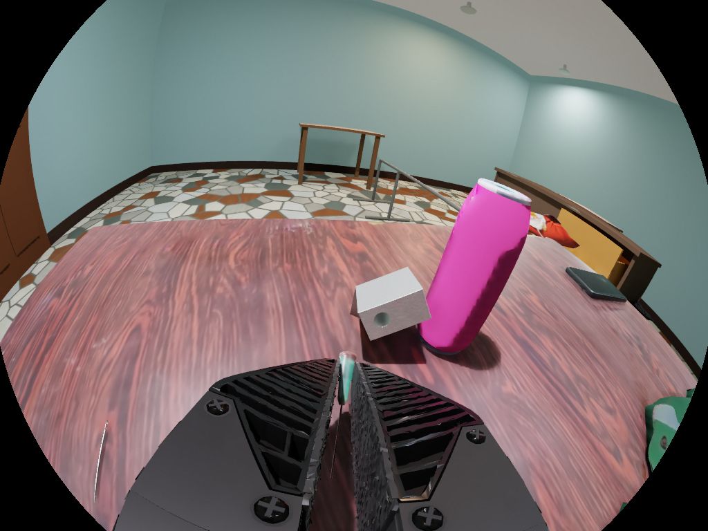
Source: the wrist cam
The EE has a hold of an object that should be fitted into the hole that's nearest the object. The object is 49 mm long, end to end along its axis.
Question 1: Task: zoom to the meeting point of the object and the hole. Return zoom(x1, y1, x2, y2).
zoom(250, 270, 400, 420)
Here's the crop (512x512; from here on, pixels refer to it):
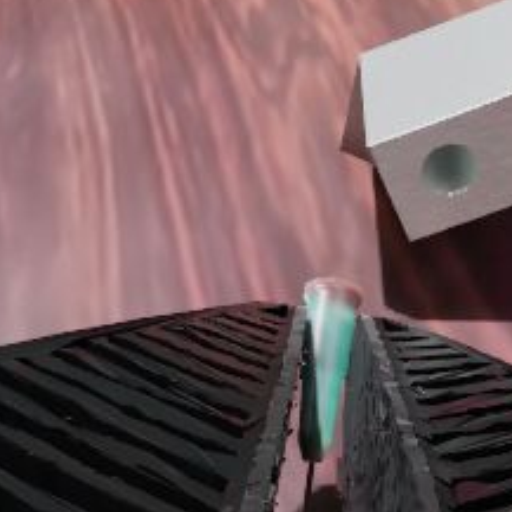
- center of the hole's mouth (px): x=450, y=170
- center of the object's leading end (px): x=333, y=291
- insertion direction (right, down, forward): [-0.02, -0.31, 0.95]
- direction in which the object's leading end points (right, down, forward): [0.10, -0.68, 0.73]
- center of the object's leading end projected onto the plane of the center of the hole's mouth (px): x=332, y=170
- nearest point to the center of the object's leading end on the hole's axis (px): x=479, y=288
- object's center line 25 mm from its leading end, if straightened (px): x=334, y=450
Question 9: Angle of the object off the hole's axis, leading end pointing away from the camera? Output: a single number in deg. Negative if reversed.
-23.9
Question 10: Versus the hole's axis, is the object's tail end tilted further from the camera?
yes
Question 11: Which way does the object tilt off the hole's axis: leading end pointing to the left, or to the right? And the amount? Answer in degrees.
right, 9.8 deg
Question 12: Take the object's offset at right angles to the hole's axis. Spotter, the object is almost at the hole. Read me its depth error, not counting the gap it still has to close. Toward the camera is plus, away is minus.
+3 mm
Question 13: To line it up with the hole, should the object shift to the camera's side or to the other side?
the other side
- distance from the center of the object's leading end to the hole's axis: 17 mm
